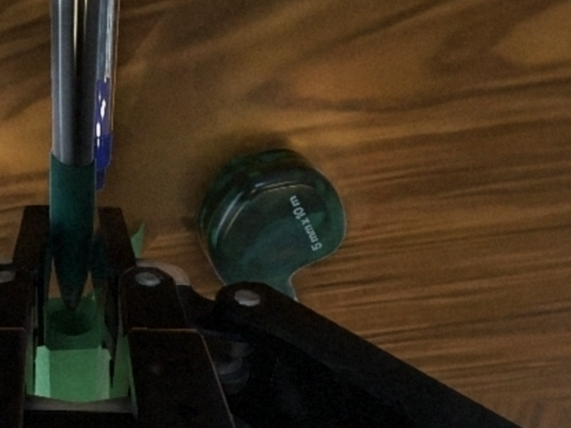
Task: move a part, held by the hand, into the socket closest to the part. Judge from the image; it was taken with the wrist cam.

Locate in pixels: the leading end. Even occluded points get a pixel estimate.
(70, 308)

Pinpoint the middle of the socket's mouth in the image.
(70, 321)

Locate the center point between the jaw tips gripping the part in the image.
(71, 238)

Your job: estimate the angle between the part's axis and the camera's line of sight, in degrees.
43

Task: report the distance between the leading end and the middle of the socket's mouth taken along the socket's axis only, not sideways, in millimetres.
1

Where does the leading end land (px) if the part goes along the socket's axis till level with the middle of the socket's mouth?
(70, 311)

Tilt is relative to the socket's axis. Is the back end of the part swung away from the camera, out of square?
No

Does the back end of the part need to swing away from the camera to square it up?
Yes

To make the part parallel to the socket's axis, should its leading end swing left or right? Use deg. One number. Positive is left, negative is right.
-1

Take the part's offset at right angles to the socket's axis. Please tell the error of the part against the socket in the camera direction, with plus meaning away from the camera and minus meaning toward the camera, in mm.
+5 mm

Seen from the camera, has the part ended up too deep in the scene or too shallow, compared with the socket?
Too deep
